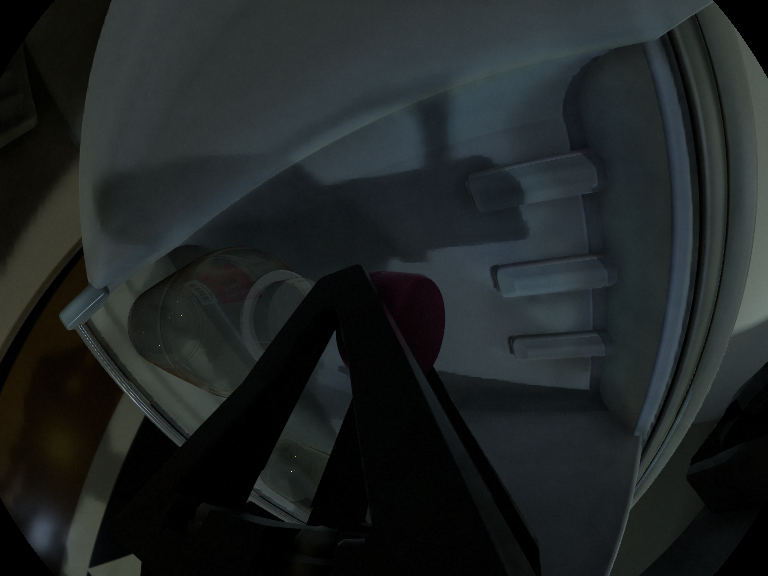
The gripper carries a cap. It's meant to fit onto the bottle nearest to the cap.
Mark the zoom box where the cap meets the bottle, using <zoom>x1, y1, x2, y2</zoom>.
<zoom>220, 170, 470, 420</zoom>
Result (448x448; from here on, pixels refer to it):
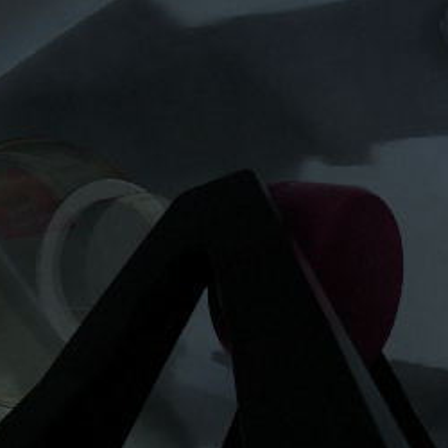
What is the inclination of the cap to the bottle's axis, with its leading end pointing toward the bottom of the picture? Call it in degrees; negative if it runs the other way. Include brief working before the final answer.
Leading end at (275, 275)
10 mm back along its center line: (325, 285)
If it were straight, that would be at (327, 273)
The difference has a component of 12.1 px toward the bottom of the picture
At about 6.58 px/mm, that's 12.1 / 6.58 = 1.8 mm
Its rear end leans asin(1.8 / 10) = 10° that way, so its leading end points toward the top of the picture
Final answer: -10
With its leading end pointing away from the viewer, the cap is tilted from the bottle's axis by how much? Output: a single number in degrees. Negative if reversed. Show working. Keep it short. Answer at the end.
Leading end at (275, 275)
10 mm back along its center line: (325, 285)
If it were straight, that would be at (327, 273)
The difference has a component of 1.1 px toward the viewer
At about 3.51 px/mm, that's 1.1 / 3.51 = 0.3 mm
Its rear end leans asin(0.3 / 10) = 2° that way, so its leading end points away from the viewer
Final answer: 2
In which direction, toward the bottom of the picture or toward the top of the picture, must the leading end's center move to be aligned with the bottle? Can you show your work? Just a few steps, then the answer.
Leading end at (275, 275), bottle at (151, 268)
Gap along the axis ≈ 15.3 mm
Pushed straight on, it lands at (207, 277)
Its miss has a component of 11.1 px toward the bottom of the picture
Scale that way ≈ 5.83 px/mm
Offset = 11.1 / 5.83 = 1.9 mm
Final answer: up
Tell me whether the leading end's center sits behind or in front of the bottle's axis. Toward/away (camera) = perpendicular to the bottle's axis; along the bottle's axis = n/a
behind
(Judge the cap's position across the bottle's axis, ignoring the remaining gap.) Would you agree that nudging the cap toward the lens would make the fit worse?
No
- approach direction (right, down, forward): [-0.81, 0.10, 0.57]
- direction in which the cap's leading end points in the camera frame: [-0.79, -0.08, 0.61]
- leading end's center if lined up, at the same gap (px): (218, 265)
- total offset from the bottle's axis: 13.3 mm
